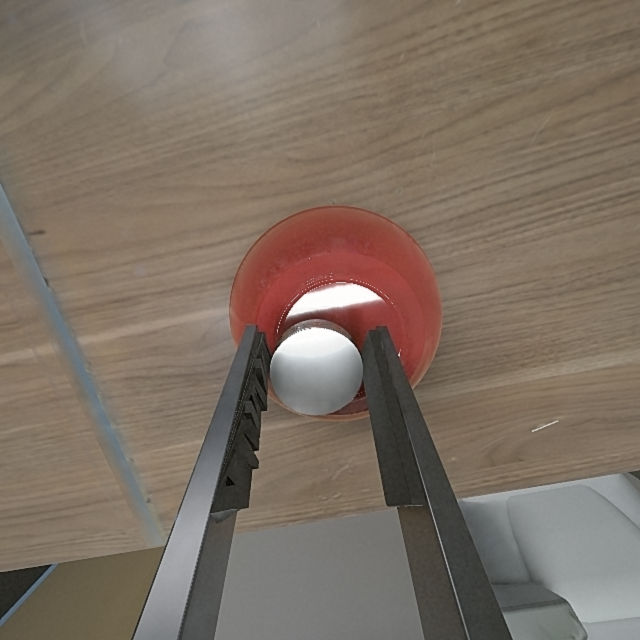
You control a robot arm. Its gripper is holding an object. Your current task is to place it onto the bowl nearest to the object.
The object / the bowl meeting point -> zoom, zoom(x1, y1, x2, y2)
zoom(170, 260, 420, 510)
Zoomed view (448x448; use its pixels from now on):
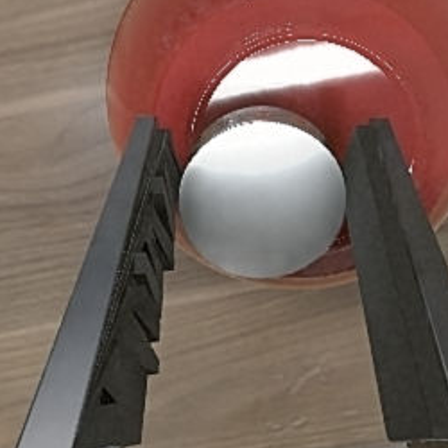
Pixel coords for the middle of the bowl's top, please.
[304, 146]
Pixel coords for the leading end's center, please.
[261, 180]
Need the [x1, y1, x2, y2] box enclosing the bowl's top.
[197, 37, 411, 243]
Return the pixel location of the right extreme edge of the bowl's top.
[412, 138]
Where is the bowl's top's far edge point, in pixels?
[310, 243]
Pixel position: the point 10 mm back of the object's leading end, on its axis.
[263, 198]
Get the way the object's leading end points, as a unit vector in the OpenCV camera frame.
[-0.05, -0.20, 0.98]
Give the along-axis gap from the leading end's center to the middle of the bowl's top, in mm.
11.4 mm
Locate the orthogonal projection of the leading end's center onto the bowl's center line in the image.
[308, 160]
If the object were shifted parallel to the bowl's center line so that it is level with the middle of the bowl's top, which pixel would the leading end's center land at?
[263, 164]
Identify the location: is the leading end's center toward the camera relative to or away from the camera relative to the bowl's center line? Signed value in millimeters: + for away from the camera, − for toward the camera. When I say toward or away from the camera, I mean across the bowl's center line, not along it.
+4.3
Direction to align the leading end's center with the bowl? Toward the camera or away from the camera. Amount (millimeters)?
Toward, 4.3 mm
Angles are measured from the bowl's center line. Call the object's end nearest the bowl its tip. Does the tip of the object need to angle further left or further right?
Further right
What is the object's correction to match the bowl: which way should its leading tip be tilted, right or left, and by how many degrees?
Right, 4 degrees
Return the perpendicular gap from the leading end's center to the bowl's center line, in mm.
12.7 mm
